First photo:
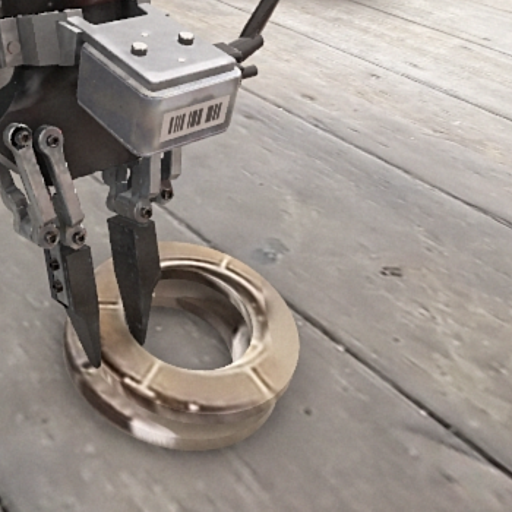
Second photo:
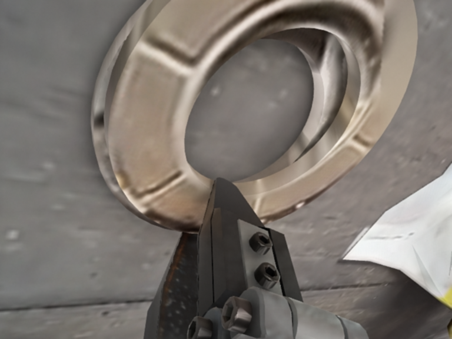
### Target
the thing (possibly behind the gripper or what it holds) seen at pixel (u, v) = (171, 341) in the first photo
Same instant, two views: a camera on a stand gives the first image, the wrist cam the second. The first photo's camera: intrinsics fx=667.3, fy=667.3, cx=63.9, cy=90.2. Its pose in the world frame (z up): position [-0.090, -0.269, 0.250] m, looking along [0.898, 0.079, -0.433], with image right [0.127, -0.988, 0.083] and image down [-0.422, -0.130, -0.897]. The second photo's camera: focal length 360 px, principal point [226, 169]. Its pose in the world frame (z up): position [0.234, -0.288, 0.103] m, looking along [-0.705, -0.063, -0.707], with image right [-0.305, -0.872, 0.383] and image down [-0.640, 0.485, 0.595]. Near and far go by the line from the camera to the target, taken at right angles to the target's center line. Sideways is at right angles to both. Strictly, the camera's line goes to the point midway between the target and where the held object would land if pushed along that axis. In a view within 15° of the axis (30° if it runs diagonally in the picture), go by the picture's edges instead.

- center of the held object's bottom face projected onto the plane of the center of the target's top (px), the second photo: [259, 105]
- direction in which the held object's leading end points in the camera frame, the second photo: [-0.38, -0.64, 0.66]
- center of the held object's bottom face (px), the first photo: [185, 325]
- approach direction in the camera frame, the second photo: [-0.38, -0.60, 0.71]
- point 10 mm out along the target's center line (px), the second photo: [261, 142]
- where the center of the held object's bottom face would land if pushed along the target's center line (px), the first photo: [183, 334]

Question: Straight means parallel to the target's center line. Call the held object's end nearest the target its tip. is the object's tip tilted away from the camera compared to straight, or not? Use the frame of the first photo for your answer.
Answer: yes

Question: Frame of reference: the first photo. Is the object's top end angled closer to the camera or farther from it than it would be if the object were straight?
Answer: It's angled closer to the camera.

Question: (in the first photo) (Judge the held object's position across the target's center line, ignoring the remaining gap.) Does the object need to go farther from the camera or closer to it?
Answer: Closer to the camera, by 7 mm.

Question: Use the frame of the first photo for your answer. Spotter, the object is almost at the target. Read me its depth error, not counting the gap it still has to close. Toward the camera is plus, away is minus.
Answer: -7 mm
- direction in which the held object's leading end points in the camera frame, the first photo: [-0.05, 0.87, 0.49]
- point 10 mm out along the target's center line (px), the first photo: [174, 326]
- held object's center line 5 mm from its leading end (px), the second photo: [274, 122]
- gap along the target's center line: 5 mm
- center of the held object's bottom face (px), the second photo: [267, 113]
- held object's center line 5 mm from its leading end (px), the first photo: [186, 318]
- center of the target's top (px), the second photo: [248, 127]

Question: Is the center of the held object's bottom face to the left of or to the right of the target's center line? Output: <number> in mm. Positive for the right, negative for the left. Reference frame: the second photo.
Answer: 8

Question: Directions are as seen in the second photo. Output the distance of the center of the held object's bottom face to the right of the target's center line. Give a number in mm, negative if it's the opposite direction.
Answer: 8

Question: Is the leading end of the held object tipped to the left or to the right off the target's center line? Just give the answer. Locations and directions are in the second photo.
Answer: right

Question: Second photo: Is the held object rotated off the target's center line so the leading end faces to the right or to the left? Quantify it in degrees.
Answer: right, 2°

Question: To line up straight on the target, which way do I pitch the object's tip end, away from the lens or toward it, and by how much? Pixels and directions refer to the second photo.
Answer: Away from the lens, 3°

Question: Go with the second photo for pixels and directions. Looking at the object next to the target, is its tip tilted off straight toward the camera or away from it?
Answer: Its tip is tilted off toward the camera.

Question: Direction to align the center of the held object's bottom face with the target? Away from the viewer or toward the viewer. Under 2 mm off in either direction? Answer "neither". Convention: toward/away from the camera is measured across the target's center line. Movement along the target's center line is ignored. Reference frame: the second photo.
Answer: away

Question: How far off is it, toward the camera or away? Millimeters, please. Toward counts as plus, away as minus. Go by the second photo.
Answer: +4 mm
